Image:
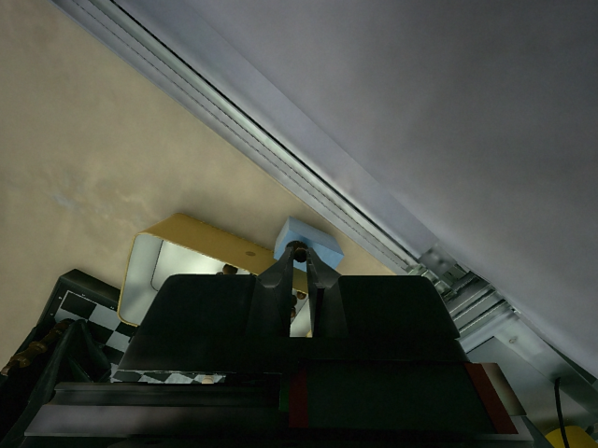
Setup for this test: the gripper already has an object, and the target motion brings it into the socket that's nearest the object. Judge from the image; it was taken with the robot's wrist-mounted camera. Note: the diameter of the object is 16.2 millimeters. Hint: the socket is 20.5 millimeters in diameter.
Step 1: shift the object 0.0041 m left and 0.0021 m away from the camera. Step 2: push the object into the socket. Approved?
No. Swing the object's tail end 18° away from the camera, pivoting on its leading end. Then make that move, and slide it straight in.
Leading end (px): [299, 249]
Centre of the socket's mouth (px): [295, 250]
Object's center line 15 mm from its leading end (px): [300, 253]
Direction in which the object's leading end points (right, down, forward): [-0.04, -0.05, 1.00]
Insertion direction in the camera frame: [-0.04, -0.36, 0.93]
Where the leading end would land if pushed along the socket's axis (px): [299, 248]
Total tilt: 18°
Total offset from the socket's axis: 0.0046 m
